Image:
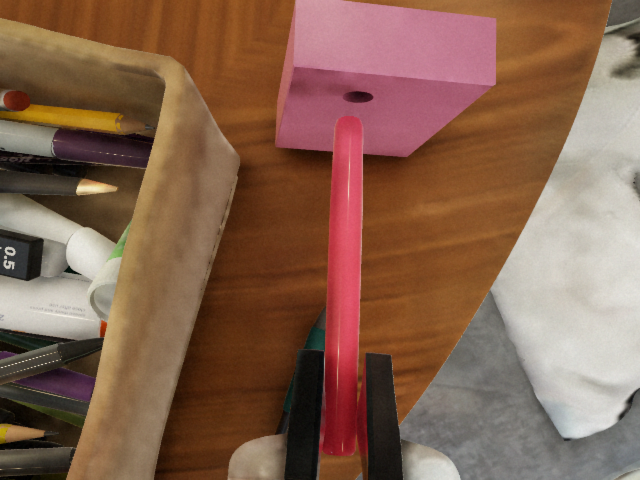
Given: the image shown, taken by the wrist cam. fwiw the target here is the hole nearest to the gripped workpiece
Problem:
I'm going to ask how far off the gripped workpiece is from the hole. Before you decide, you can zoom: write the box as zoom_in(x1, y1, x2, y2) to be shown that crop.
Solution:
zoom_in(240, 50, 470, 280)
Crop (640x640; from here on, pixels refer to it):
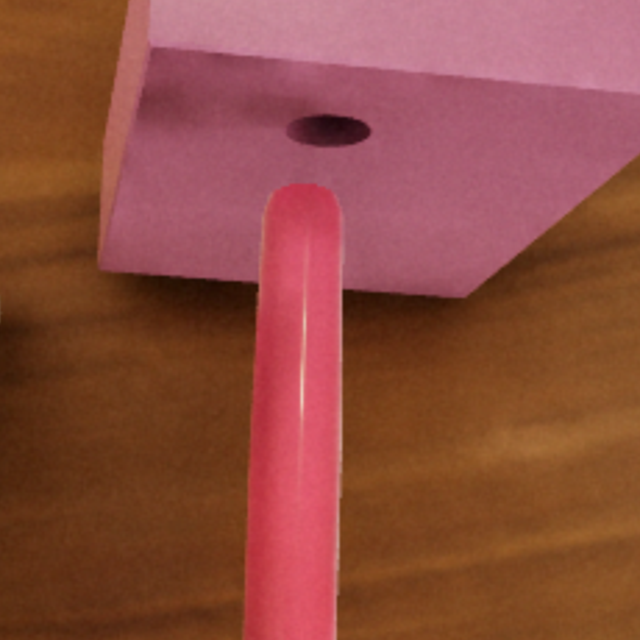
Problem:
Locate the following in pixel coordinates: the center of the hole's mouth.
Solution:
[327, 131]
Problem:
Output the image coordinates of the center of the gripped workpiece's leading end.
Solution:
[303, 192]
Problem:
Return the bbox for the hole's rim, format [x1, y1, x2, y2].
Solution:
[283, 115, 371, 147]
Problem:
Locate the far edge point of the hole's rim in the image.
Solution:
[326, 147]
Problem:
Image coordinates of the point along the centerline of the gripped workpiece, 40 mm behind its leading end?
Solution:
[292, 536]
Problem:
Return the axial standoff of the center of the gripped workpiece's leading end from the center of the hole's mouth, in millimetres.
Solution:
10.5 mm
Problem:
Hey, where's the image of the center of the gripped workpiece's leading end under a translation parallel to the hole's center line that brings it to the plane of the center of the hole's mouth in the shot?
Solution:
[306, 102]
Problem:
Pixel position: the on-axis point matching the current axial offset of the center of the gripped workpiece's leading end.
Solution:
[325, 217]
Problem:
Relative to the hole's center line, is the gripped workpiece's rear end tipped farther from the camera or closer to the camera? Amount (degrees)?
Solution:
Closer, 10 deg
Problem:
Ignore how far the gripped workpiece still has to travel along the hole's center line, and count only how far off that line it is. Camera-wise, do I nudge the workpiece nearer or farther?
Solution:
farther
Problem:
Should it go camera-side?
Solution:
No.
